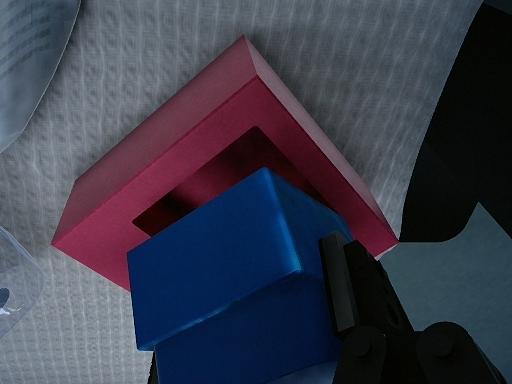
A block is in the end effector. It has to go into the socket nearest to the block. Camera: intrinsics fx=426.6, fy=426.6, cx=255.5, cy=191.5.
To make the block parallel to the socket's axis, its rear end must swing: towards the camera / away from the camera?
towards
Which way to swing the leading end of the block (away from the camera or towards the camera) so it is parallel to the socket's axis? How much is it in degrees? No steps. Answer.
22° away
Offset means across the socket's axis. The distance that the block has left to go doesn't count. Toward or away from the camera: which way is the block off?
Toward the camera
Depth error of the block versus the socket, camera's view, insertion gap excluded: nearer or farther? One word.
nearer
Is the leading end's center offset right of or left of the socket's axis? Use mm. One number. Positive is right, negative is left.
-1
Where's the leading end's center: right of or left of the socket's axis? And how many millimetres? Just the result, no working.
1 mm left
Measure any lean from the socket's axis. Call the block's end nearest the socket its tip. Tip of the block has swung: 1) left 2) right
1
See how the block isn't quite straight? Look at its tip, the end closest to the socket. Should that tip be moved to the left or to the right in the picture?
Right
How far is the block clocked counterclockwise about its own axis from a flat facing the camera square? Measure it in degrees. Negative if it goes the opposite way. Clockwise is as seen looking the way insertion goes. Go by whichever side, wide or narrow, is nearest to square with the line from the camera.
30
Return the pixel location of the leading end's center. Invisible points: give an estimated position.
(243, 235)
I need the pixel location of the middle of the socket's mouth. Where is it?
(243, 223)
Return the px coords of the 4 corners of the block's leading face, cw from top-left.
(124, 253), (264, 165), (345, 219), (229, 279)
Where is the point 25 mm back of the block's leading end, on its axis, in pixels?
(259, 294)
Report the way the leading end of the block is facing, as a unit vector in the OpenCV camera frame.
[-0.25, -0.82, 0.51]
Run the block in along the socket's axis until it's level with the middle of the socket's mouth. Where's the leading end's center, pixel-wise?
(239, 210)
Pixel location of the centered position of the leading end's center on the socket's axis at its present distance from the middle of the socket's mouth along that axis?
(247, 248)
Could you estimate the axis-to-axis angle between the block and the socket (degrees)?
23
